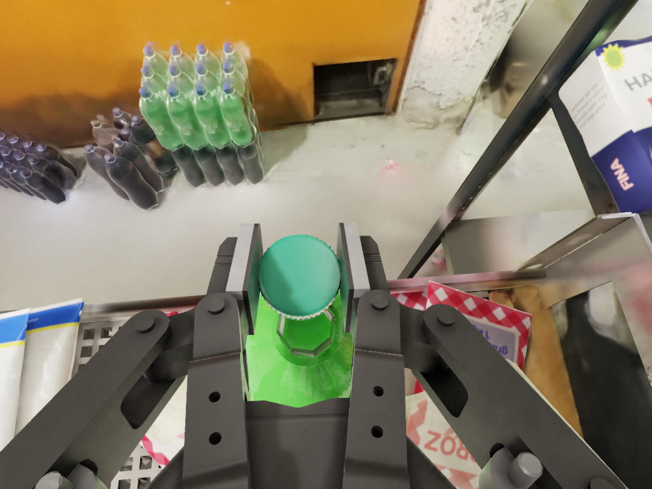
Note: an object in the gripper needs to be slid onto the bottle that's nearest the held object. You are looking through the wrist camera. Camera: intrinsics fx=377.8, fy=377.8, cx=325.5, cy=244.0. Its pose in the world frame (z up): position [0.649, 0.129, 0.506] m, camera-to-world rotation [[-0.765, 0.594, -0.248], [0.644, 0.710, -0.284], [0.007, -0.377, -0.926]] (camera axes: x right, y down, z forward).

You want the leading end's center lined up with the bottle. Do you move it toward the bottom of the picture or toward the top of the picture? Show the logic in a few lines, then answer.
Leading end at (300, 280), bottle at (305, 323)
Gap along the axis ≈ 17.2 mm
Pushed straight on, it lands at (302, 291)
Its miss has a component of 32.1 px toward the top of the picture
Scale that way ≈ 2.27 px/mm
Offset = 32.1 / 2.27 = 14.1 mm
Final answer: Down
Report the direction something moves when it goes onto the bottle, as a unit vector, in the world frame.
[0.00, 0.00, -1.00]
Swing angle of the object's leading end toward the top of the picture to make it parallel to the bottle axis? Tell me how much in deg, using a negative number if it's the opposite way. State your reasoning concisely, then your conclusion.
Leading end at (300, 280)
10 mm back along its center line: (299, 276)
If it were straight, that would be at (298, 272)
The difference has a component of 3.9 px toward the bottom of the picture
At about 2.55 px/mm, that's 3.9 / 2.55 = 1.5 mm
Its rear end leans asin(1.5 / 10) = 9° that way, so its leading end points toward the top of the picture
Final answer: -9
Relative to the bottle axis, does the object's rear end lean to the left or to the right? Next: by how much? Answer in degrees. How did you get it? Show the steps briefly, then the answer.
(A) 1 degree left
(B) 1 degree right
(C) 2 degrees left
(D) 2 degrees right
Leading end at (300, 280)
10 mm back along its center line: (299, 276)
If it were straight, that would be at (298, 272)
The difference has a component of 1.1 px to the right
At about 2.66 px/mm, that's 1.1 / 2.66 = 0.4 mm
Its rear end leans asin(0.4 / 10) = 2° that way, so its leading end points to the left
Final answer: D
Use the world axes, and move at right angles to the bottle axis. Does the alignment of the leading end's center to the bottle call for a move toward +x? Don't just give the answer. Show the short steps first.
Move to the right ≈ 1.8 mm, along [-0.76, 0.64, 0.00]
Move toward the bottom of the picture ≈ 14.2 mm, along [0.64, 0.76, 0.00]
x: 1.8 × -0.76 + 14.2 × 0.64 = 7.7 mm
Final answer: Yes
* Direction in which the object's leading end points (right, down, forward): [-0.05, 0.23, 0.97]
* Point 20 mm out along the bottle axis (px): (303, 313)
